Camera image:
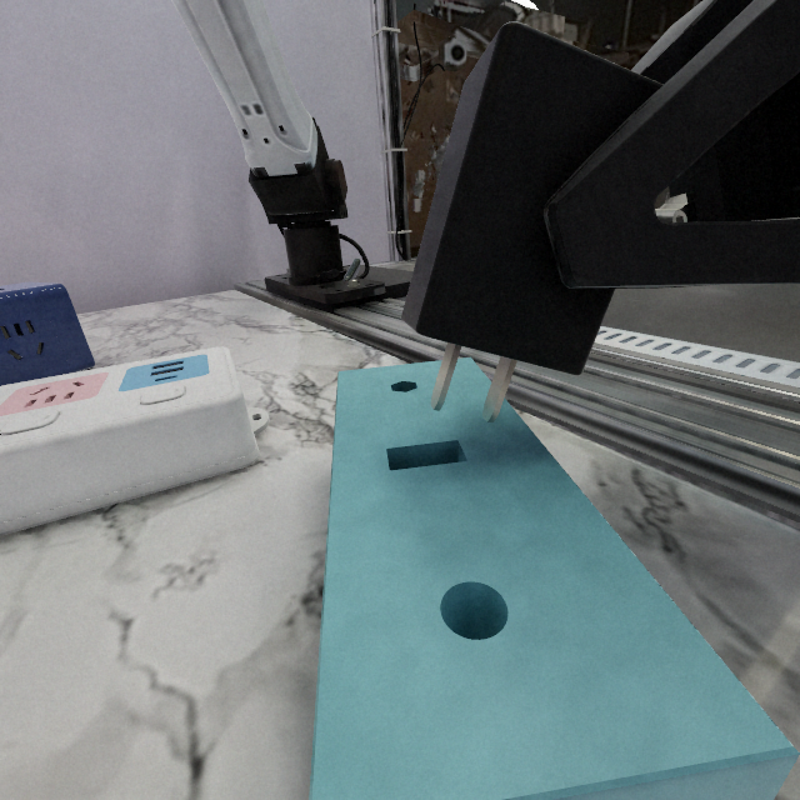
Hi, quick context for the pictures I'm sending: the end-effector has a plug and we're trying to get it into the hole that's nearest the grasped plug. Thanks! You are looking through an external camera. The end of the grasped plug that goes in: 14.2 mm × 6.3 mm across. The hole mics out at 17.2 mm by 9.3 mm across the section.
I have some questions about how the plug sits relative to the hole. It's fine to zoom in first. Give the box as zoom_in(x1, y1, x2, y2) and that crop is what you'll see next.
zoom_in(190, 120, 610, 540)
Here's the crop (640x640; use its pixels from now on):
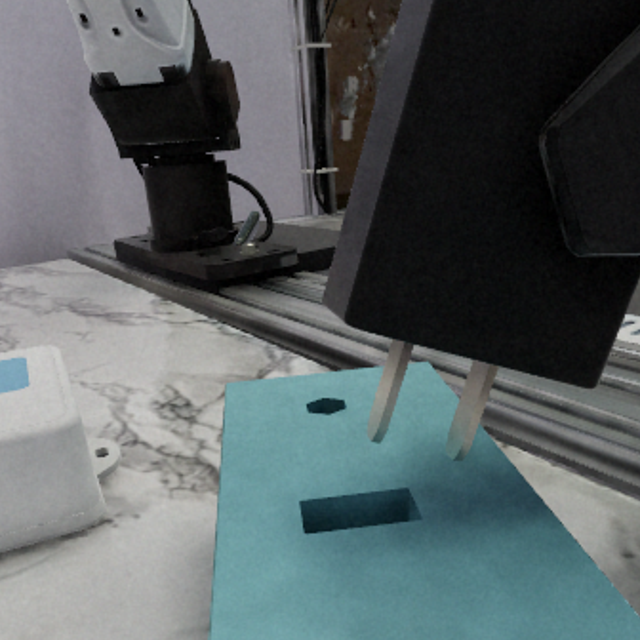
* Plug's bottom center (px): (413, 448)
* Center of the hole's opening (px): (358, 509)
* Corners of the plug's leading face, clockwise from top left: (364, 433), (451, 452), (463, 464), (371, 444)
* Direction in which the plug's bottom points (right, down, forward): [-0.26, 0.93, 0.26]
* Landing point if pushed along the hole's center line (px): (414, 497)

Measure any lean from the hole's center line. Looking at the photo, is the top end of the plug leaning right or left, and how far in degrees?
Right, 19°

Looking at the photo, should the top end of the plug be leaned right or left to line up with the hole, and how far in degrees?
Left, 19°

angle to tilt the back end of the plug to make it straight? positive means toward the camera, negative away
+11°

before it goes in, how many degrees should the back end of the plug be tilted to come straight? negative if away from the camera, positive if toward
+11°

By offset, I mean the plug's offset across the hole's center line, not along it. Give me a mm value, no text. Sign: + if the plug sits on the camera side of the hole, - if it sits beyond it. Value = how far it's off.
-3.1

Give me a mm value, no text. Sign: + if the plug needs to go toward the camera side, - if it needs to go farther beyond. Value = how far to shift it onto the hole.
3.1
